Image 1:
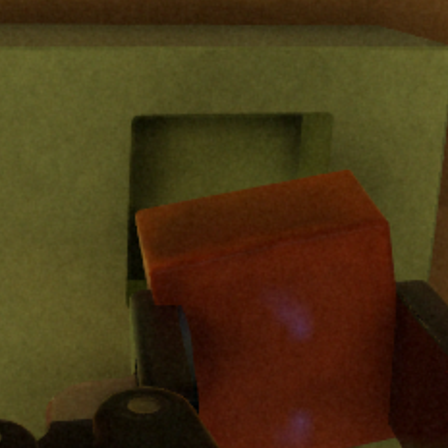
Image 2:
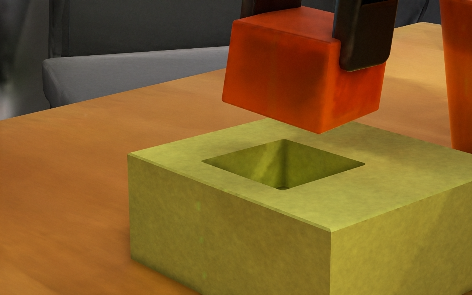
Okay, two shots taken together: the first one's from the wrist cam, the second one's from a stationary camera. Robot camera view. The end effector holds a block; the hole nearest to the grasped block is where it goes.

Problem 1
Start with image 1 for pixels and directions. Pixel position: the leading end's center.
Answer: (256, 286)

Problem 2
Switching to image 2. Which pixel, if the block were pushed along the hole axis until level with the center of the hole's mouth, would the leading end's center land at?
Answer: (299, 156)

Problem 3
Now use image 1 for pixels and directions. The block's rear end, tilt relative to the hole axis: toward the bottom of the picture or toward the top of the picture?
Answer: Down

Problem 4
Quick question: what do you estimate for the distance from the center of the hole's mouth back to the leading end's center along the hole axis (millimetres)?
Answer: 17 mm

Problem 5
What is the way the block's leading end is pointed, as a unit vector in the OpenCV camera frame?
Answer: [-0.04, -0.35, 0.94]

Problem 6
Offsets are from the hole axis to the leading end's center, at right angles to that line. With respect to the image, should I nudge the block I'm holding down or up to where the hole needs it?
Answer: up

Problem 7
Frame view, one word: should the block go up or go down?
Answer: up

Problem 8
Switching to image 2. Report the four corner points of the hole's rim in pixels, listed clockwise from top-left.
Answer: (199, 161), (283, 138), (367, 164), (282, 191)

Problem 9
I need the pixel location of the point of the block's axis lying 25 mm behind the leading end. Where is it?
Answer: (310, 31)

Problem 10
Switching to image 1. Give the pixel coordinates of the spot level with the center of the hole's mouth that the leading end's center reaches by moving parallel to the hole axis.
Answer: (231, 256)

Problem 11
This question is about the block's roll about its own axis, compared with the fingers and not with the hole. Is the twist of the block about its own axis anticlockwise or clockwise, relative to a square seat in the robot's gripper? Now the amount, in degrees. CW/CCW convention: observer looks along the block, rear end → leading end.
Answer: Anticlockwise, 9.3 degrees

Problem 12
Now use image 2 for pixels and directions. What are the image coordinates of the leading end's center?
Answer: (300, 106)

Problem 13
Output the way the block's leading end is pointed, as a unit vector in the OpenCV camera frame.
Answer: [-0.11, 0.93, 0.36]

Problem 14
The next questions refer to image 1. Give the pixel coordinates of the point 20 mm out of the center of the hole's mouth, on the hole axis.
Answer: (258, 245)

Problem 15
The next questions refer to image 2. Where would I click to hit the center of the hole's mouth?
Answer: (283, 162)

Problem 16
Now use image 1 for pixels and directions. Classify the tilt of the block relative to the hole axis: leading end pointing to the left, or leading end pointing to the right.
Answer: Right

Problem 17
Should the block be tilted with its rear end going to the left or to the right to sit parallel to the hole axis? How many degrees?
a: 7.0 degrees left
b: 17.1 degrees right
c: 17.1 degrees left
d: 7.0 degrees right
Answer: d

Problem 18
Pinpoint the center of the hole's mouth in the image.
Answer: (228, 213)

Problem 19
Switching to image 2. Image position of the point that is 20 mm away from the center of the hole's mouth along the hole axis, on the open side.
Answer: (283, 101)

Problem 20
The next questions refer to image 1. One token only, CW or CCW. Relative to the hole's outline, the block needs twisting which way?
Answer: CW

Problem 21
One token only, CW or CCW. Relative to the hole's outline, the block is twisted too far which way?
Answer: CCW

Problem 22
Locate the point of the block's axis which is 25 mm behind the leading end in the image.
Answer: (282, 347)
